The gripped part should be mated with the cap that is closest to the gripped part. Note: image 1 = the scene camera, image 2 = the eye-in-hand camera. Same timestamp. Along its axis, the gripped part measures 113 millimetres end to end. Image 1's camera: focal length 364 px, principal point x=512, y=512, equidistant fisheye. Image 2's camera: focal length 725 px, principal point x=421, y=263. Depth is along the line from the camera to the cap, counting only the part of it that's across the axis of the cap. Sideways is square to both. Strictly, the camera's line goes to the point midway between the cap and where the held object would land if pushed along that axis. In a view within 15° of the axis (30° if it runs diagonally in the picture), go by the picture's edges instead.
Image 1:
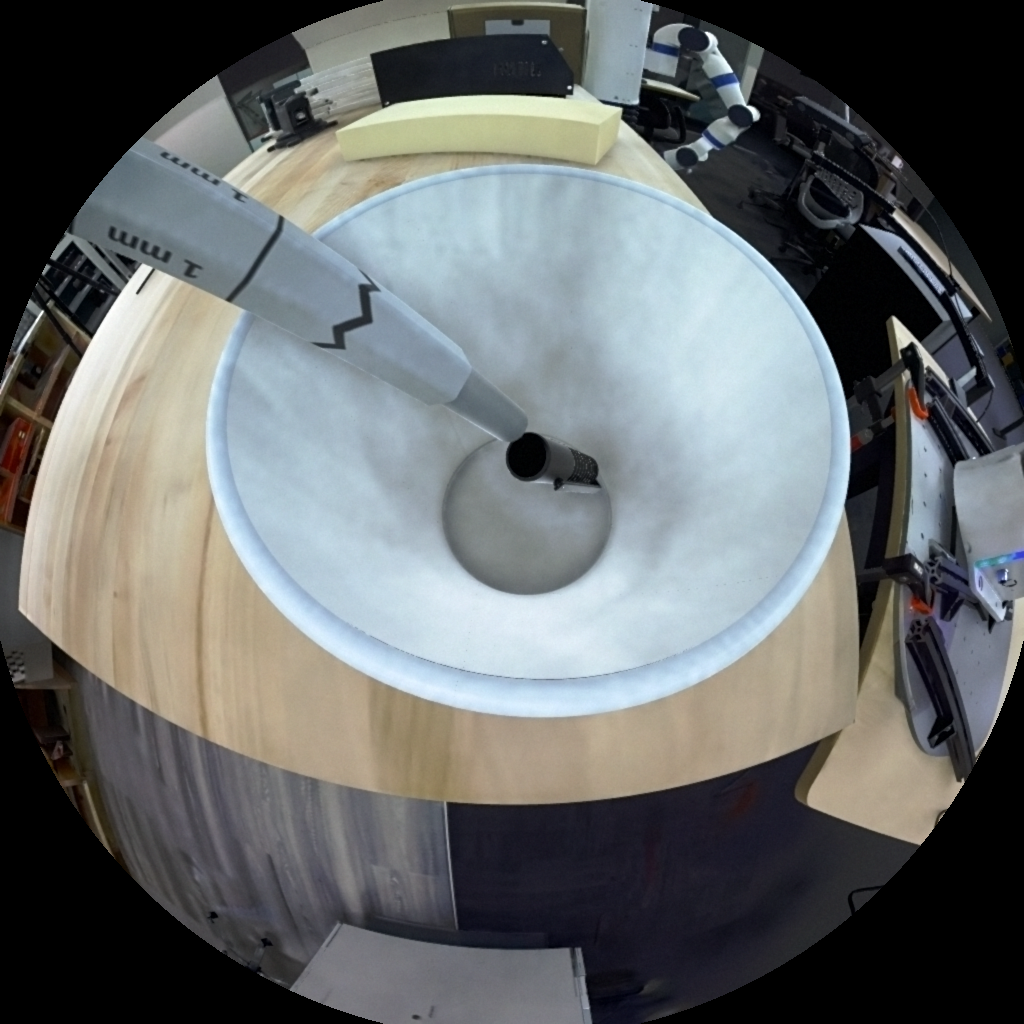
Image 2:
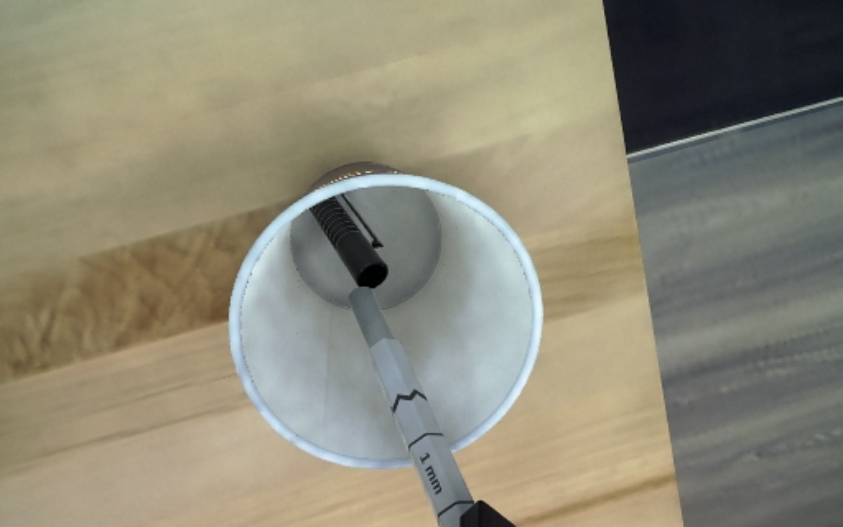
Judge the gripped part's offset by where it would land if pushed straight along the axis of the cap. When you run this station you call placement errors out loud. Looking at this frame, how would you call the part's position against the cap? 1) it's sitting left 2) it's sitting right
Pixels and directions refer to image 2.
1
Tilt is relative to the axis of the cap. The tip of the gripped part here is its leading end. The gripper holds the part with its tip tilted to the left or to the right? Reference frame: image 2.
The tip is tilted to the right.
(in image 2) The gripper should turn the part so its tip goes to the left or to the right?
So the tip goes to the left.
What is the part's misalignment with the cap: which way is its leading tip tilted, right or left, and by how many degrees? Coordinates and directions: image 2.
Right, 7 degrees
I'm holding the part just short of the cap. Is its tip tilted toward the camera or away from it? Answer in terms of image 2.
Away from the camera.
